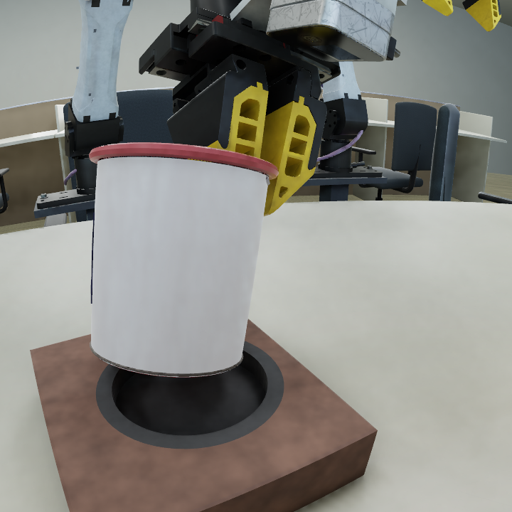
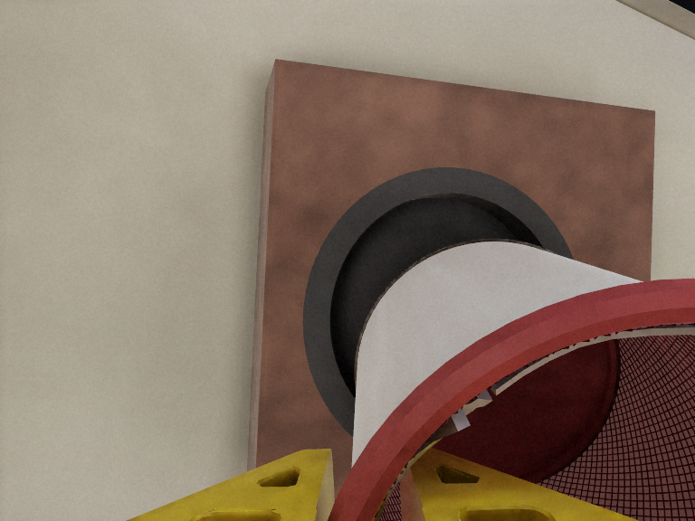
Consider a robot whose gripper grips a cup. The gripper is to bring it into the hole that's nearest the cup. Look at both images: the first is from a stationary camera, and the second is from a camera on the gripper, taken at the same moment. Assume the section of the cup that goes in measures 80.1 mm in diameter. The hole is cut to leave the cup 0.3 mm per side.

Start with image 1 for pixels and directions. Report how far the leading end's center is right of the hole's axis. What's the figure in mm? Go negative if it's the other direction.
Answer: -11

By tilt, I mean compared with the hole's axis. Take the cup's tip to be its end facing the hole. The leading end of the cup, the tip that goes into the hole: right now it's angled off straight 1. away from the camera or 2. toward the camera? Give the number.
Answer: 2

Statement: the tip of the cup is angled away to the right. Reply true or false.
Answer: false

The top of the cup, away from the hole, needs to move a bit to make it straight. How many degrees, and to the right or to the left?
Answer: 9° to the left

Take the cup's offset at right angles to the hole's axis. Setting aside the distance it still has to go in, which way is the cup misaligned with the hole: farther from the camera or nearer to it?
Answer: Farther
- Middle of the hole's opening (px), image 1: (189, 380)
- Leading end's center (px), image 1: (166, 350)
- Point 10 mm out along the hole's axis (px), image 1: (188, 364)
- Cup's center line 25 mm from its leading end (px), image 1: (170, 304)
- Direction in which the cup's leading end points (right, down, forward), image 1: [-0.10, 0.96, 0.27]
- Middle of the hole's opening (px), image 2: (452, 318)
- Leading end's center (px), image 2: (486, 369)
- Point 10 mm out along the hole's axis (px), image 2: (466, 321)
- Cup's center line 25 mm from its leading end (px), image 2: (510, 403)
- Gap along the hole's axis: 12 mm
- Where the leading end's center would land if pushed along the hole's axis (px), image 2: (468, 362)
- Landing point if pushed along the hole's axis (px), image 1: (168, 369)

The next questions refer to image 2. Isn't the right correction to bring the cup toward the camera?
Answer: Yes

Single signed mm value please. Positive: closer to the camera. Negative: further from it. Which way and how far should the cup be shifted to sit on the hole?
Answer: 9
